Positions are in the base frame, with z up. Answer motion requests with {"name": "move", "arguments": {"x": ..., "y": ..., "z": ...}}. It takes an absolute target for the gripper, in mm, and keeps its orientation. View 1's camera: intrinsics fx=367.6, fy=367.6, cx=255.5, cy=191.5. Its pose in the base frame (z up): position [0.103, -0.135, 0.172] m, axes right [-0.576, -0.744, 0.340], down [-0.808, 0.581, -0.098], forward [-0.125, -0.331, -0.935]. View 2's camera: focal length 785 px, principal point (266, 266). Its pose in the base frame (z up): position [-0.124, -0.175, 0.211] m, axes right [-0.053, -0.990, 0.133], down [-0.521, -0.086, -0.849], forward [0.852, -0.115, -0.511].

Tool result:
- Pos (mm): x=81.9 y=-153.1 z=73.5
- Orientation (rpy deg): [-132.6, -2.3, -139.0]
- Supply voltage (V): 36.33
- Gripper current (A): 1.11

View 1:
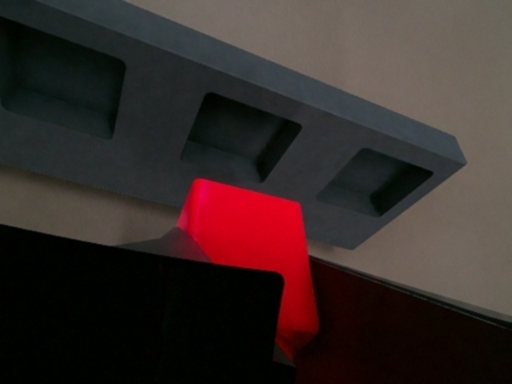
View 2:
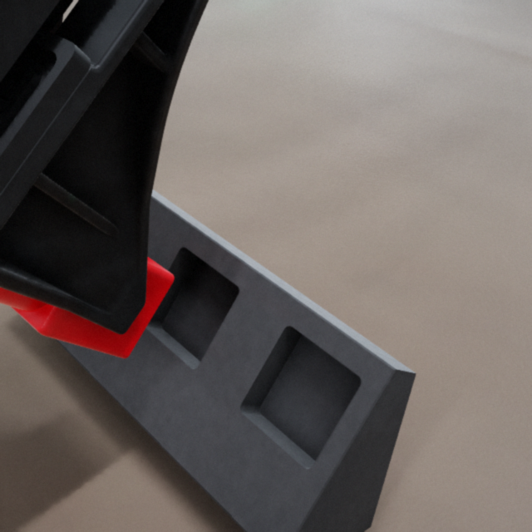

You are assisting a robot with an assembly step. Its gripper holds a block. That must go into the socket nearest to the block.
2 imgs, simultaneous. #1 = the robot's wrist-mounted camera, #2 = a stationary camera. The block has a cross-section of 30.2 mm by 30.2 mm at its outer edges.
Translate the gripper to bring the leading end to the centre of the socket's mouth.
{"name": "move", "arguments": {"x": 100.0, "y": -174.5, "z": 59.4}}
